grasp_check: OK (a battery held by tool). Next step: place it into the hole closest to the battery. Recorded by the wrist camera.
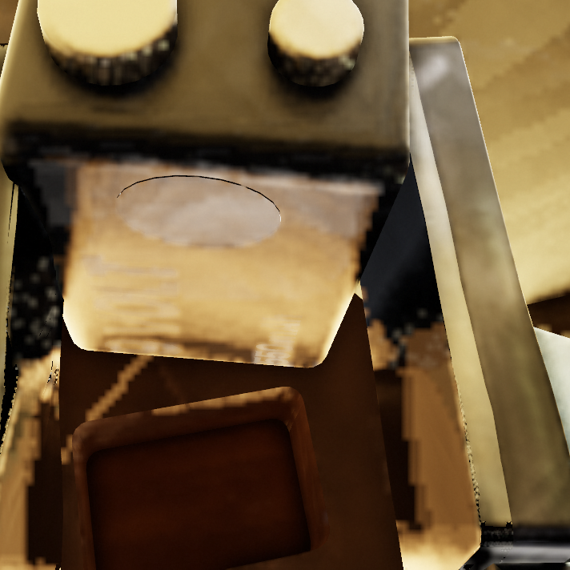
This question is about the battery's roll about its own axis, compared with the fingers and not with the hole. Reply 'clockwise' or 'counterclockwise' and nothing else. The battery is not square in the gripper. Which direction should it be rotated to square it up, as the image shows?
counterclockwise
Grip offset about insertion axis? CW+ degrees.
+8°
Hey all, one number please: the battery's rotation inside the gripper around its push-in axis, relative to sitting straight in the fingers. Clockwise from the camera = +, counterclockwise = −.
8°
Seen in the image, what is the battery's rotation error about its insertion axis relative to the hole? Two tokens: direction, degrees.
clockwise 15
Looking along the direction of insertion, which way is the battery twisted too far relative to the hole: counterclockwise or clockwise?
clockwise
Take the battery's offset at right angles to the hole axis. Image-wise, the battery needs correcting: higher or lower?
Lower
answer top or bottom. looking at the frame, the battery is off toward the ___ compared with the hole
top
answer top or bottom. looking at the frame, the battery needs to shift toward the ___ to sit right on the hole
bottom
